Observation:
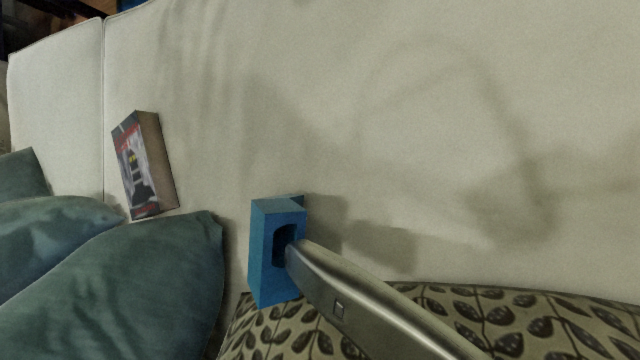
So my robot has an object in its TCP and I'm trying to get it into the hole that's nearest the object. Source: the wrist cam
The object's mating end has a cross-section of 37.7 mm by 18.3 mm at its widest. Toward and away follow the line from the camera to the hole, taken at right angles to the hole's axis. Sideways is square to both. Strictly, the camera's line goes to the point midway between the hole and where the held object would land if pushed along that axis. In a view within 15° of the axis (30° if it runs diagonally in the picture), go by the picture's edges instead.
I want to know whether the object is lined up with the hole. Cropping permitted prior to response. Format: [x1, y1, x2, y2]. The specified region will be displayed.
[210, 110, 460, 360]
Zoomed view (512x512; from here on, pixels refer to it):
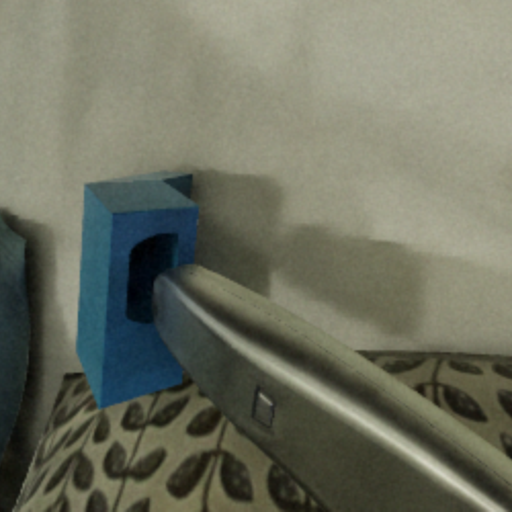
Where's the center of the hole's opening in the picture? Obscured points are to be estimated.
x=152, y=279
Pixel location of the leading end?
x=161, y=289
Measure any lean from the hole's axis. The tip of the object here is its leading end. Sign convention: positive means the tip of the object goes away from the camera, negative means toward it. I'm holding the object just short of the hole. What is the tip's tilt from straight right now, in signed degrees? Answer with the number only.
-9.9
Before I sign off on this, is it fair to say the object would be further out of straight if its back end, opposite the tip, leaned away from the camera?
Yes
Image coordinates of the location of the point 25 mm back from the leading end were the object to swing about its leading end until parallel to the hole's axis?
x=186, y=319
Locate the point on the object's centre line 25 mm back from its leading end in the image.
x=197, y=320
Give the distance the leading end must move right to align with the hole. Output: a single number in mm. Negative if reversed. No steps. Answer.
-0.4
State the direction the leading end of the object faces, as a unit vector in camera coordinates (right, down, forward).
[-0.66, -0.26, 0.70]
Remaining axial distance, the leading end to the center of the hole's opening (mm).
2.4 mm
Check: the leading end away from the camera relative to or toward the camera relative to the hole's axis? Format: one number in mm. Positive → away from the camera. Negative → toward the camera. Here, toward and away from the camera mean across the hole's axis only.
+5.0
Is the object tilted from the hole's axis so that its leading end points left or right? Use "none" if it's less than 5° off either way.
left
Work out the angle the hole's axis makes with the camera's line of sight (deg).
36.0°
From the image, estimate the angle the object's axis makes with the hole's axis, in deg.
11.9°
